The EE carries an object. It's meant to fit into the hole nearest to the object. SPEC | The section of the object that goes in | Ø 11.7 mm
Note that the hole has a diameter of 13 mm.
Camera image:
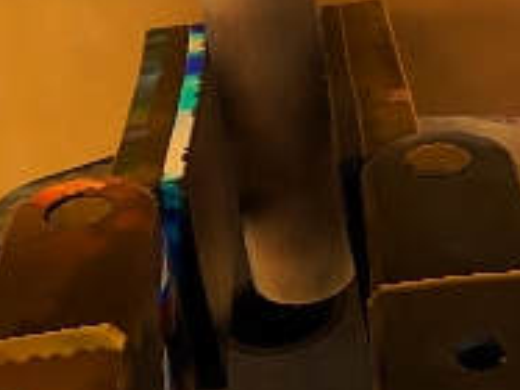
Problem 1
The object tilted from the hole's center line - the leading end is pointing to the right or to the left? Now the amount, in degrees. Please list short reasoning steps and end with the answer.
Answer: Leading end at x=304, y=277
20 mm back along its center line: x=278, y=119
If it were straight, that would be at x=267, y=124
The difference has a component of 11.7 px to the right
At about 9.51 px/mm, that's 11.7 / 9.51 = 1.2 mm
Its back end leans asin(1.2 / 20) = 3° that way, so its leading end points to the left
=> 3° left
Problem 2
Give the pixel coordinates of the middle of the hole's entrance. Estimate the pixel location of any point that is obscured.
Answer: x=280, y=310
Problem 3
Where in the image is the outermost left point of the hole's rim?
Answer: x=224, y=324
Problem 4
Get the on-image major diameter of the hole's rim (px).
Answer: 114
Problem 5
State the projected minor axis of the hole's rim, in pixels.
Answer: 68
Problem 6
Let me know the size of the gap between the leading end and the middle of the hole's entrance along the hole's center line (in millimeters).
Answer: 3.8
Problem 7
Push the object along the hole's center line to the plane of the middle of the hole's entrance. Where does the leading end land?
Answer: x=311, y=304
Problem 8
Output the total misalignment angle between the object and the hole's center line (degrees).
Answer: 4
